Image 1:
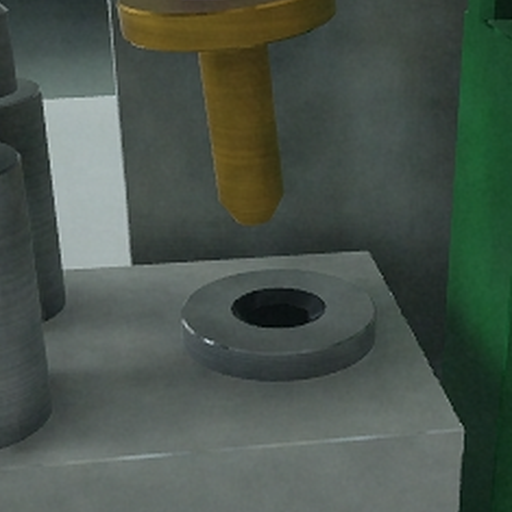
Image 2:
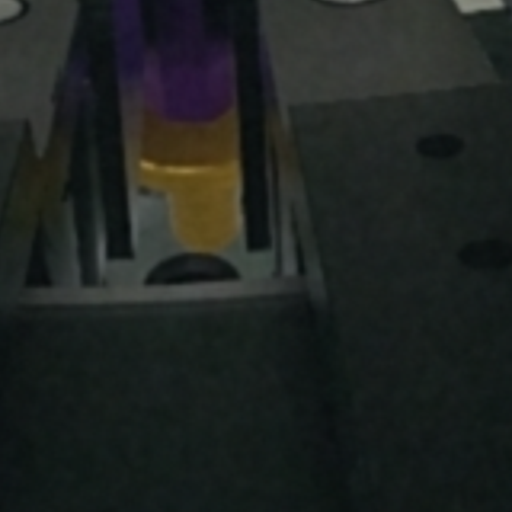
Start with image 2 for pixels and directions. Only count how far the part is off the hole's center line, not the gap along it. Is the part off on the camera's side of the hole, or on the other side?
the camera's side

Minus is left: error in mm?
2.6 mm

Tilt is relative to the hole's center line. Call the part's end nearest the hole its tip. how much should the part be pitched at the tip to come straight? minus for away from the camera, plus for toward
+6°
